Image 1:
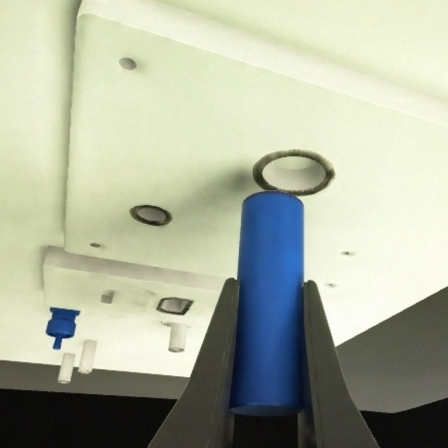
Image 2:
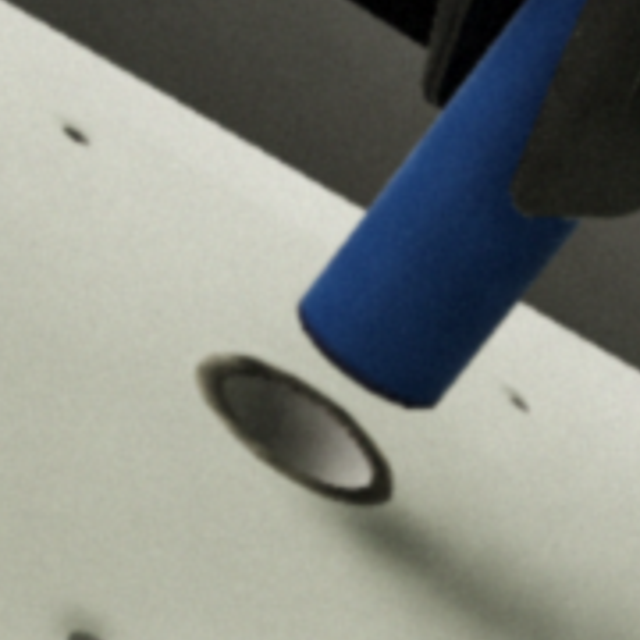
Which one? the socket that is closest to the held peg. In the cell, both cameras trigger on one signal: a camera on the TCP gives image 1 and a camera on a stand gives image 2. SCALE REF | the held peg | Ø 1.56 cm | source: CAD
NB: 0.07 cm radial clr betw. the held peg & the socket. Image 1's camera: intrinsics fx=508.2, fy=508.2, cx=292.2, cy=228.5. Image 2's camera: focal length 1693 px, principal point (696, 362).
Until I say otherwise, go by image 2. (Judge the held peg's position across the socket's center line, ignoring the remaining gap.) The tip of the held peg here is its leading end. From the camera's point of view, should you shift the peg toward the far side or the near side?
The far side
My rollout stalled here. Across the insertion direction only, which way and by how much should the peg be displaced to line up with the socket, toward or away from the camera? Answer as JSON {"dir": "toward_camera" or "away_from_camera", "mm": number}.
{"dir": "away_from_camera", "mm": 6.7}
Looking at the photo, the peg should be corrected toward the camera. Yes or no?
No
